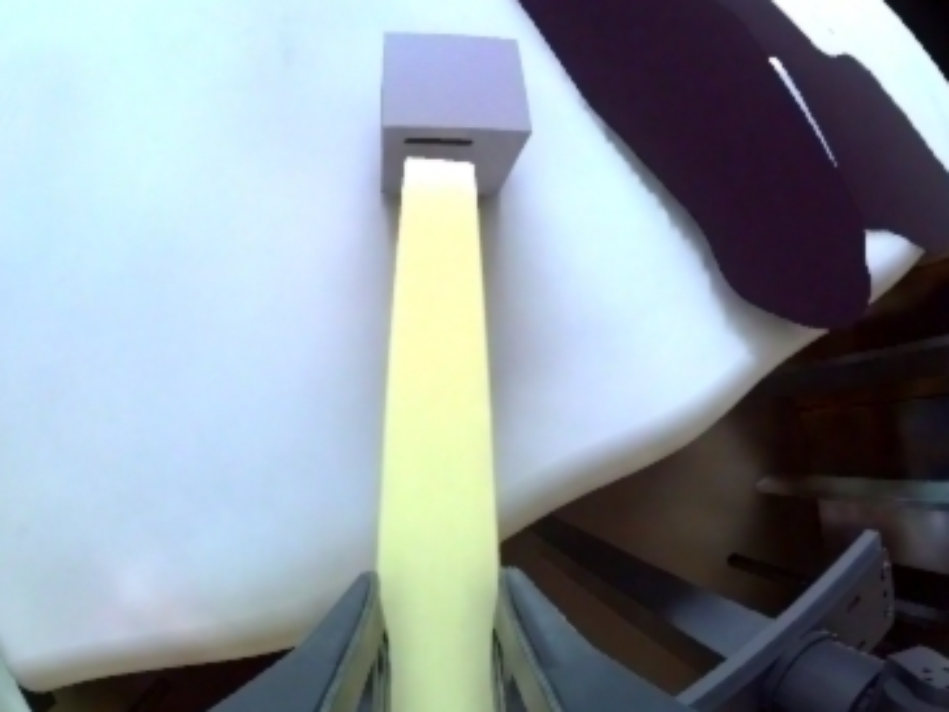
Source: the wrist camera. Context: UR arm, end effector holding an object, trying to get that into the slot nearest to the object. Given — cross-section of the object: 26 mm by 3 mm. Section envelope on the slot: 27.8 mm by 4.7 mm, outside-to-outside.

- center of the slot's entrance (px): [438, 141]
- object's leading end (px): [439, 163]
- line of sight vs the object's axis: 33 degrees
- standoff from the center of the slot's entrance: 12.2 mm
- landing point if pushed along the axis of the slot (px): [438, 136]
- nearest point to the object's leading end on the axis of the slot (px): [440, 167]
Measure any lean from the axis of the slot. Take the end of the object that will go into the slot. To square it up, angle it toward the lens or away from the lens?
Toward the lens
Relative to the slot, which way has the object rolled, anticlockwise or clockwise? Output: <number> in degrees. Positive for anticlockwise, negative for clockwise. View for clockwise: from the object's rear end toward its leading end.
0
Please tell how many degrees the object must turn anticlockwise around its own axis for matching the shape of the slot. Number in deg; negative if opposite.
0
